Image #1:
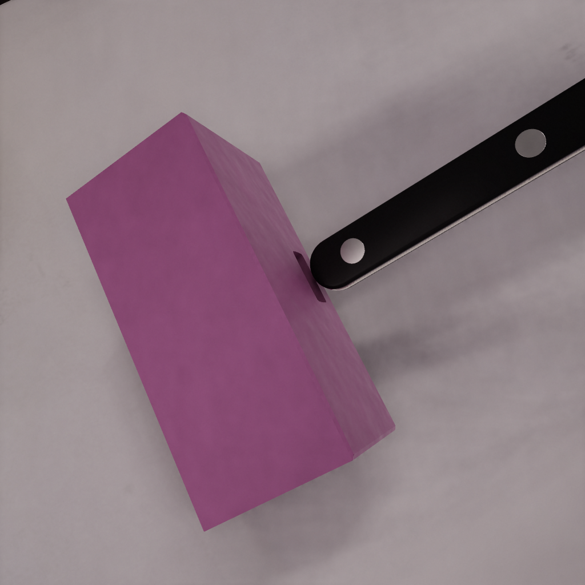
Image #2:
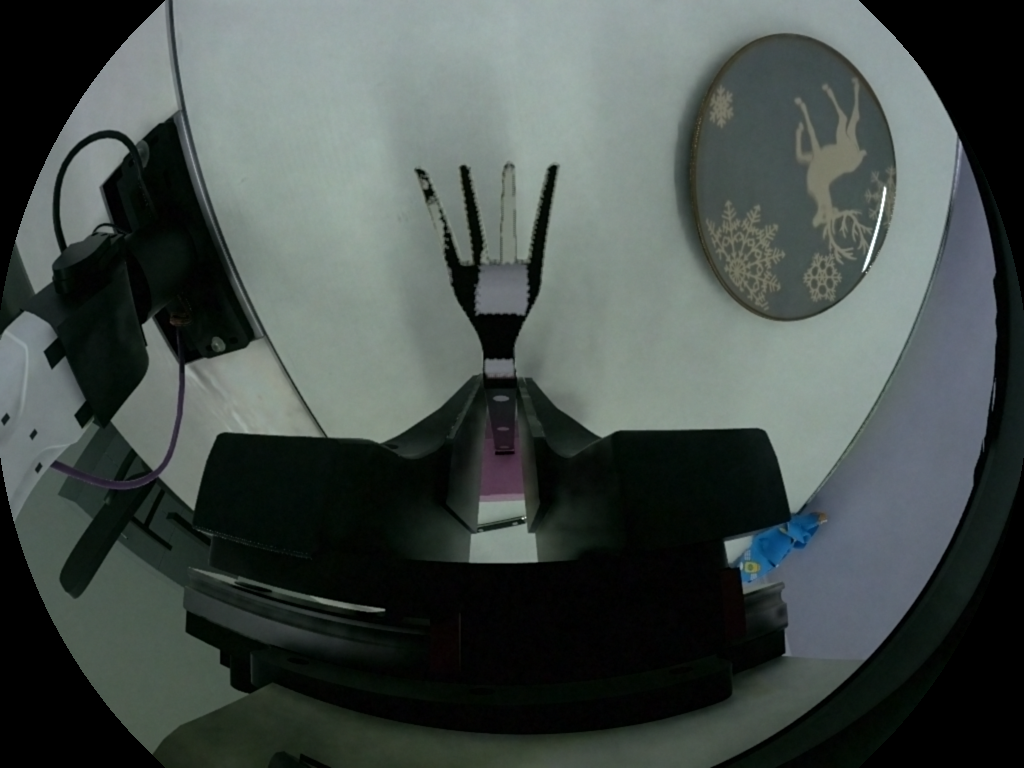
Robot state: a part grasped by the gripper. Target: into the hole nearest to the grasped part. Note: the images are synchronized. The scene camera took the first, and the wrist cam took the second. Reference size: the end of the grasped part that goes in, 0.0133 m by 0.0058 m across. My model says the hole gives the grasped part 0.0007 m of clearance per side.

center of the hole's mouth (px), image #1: [309, 276]
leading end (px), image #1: [315, 277]
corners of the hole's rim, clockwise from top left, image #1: [291, 250], [301, 253], [327, 303], [318, 301]
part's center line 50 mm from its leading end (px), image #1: [495, 169]
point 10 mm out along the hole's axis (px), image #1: [343, 256]
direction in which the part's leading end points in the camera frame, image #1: [-0.81, 0.48, 0.34]
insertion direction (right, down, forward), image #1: [-0.82, 0.49, 0.28]
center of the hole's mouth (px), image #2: [504, 449]
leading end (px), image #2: [504, 447]
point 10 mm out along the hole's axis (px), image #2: [503, 445]
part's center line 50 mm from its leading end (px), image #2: [503, 427]
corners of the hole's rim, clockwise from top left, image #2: [493, 445], [514, 444], [515, 454], [493, 455]
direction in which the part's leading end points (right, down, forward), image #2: [-0.01, 0.38, 0.92]
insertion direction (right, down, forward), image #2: [0.01, 0.43, 0.90]
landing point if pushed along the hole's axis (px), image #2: [504, 447]
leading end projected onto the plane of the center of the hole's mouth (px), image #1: [312, 278]
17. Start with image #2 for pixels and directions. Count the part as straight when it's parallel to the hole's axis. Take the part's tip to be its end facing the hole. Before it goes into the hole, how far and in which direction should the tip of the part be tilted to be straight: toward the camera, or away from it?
3° toward the camera
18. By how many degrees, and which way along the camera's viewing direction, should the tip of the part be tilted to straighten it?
3° toward the camera
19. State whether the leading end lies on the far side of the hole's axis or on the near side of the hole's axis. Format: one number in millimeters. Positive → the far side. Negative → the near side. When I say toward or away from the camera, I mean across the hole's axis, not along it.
1.7
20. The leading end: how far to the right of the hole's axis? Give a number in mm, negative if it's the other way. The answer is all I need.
0.5
